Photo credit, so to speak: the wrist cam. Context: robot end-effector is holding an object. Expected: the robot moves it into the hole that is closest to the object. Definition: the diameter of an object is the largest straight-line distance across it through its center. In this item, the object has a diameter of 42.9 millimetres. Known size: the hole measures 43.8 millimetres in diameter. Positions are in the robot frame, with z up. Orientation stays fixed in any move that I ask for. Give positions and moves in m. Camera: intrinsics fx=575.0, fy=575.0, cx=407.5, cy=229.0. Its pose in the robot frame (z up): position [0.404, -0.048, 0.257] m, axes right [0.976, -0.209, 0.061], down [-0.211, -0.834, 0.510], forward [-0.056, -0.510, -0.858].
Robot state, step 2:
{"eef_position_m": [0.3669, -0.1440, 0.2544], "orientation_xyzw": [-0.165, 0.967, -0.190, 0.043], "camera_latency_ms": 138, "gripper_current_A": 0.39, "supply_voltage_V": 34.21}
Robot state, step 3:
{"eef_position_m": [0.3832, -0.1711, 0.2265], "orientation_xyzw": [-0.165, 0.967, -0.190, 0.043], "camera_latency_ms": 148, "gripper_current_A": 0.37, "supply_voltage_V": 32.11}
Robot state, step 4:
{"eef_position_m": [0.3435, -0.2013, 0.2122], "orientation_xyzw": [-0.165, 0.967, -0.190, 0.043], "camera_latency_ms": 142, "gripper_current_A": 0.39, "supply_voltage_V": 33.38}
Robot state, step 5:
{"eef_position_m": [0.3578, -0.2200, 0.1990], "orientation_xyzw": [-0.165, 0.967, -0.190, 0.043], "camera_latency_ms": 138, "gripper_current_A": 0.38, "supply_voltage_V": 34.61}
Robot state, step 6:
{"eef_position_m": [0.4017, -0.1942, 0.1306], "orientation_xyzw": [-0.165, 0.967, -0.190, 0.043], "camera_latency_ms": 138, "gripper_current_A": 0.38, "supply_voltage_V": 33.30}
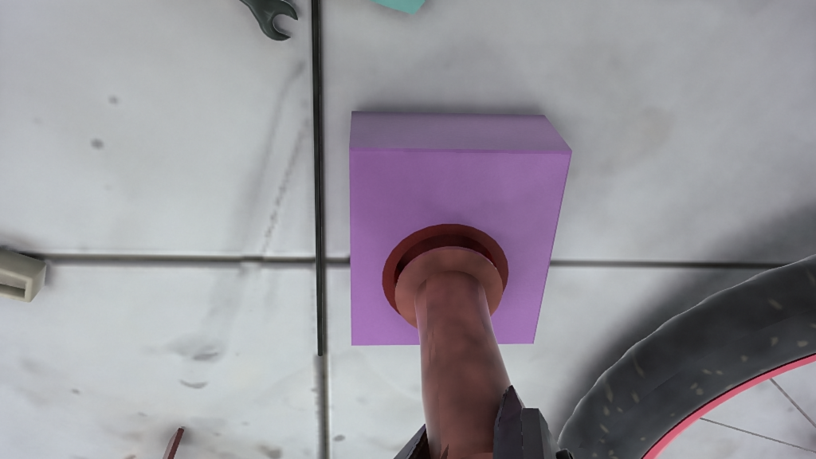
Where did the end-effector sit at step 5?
[0.3578, -0.2200, 0.1990]

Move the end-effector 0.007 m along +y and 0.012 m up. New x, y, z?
[0.4017, -0.1872, 0.1426]

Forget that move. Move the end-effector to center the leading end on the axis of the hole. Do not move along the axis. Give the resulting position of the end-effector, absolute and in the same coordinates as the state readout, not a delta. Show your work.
Now at [0.4017, -0.1942, 0.1306]
Move by [-0.0002, -0.0033, 0.0000]
x: 0.4017 - 0.0002 = 0.4015
y: -0.1942 - 0.0033 = -0.1975
z: 0.1306 + 0.0000 = 0.1306
Answer: [0.4015, -0.1975, 0.1306]
